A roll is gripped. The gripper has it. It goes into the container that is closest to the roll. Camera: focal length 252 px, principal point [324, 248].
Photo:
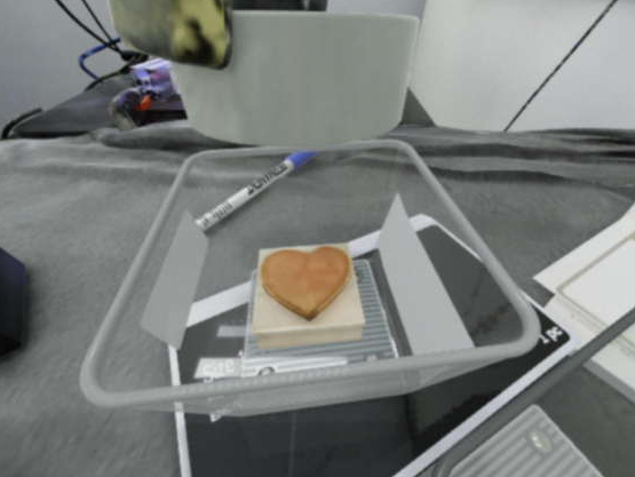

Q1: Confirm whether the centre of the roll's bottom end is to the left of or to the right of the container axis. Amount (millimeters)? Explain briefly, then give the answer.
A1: Leading end at [298, 112], container at [309, 213]
Gap along the axis ≈ 27.7 mm
Pushed straight in, it lands at [305, 197]
Its miss has a component of 2.9 px to the left
Scale that way ≈ 2.97 px/mm
Offset = 2.9 / 2.97 = 1.0 mm
=> 1.0 mm left
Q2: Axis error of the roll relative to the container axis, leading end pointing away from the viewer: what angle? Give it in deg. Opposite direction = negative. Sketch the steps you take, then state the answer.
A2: Leading end at [298, 112]
10 mm back along its center line: [295, 66]
If it were straight, that would be at [294, 67]
The difference has a component of 1.2 px away from the viewer
At about 1.06 px/mm, that's 1.2 / 1.06 = 1.1 mm
Its upper end leans asin(1.1 / 10) = 6° that way, so its leading end points toward the viewer
=> -6
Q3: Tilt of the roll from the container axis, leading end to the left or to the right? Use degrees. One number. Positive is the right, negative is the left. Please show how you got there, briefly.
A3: Leading end at [298, 112]
10 mm back along its center line: [295, 66]
If it were straight, that would be at [294, 67]
The difference has a component of 1.1 px to the right
At about 4.17 px/mm, that's 1.1 / 4.17 = 0.3 mm
Its upper end leans asin(0.3 / 10) = 2° that way, so its leading end points to the left
=> -2
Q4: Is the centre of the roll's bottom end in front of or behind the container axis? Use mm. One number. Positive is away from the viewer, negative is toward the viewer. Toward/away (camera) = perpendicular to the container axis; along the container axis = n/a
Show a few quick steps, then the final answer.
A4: Leading end at [298, 112], container at [309, 213]
Gap along the axis ≈ 27.7 mm
Pushed straight in, it lands at [305, 197]
Its miss has a component of 16.5 px away from the viewer
Scale that way ≈ 1.84 px/mm
Offset = 16.5 / 1.84 = 9.0 mm
=> 9.0
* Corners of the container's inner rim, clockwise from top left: [192, 152], [403, 139], [548, 338], [72, 399]
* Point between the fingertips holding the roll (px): [229, 55]
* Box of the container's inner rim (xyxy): [72, 139, 548, 399]
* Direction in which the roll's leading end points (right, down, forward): [-0.01, 0.76, 0.65]
